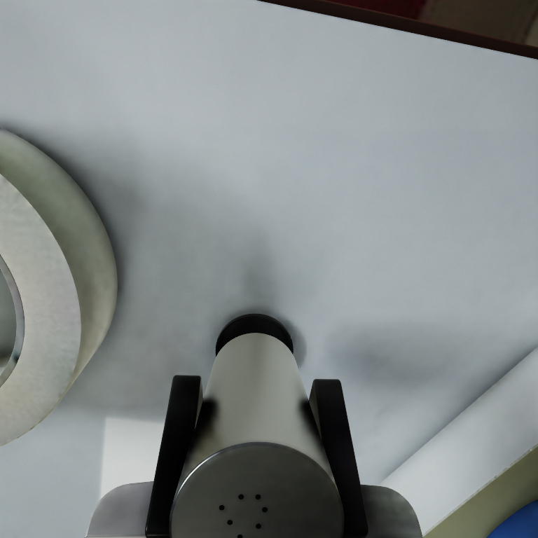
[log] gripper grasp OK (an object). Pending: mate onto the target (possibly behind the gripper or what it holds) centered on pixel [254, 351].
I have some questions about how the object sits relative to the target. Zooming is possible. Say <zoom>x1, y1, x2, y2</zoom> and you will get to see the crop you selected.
<zoom>50, 190, 370, 510</zoom>
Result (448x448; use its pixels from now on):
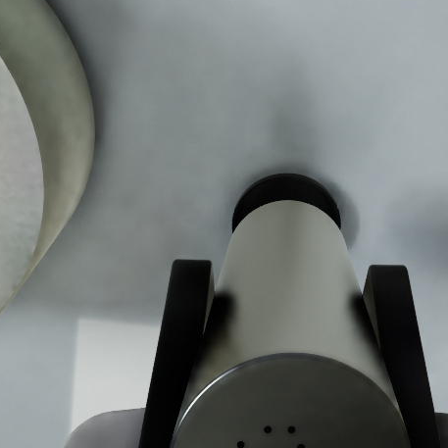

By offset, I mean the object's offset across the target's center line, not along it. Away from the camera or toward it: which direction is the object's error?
Toward the camera.

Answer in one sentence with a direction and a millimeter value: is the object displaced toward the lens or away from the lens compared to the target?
It is displaced 2.9 mm toward the lens.

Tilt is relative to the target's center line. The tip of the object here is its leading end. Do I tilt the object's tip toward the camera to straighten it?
Yes.

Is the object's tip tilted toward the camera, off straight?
No.

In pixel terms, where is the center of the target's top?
(286, 226)

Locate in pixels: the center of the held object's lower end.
(287, 259)

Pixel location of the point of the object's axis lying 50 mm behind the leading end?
(288, 359)

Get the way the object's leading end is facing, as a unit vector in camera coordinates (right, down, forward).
[-0.04, -0.10, 0.99]

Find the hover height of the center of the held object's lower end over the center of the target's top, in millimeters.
22.6 mm

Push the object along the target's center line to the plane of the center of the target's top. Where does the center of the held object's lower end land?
(286, 217)

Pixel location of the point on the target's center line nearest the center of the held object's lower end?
(286, 269)
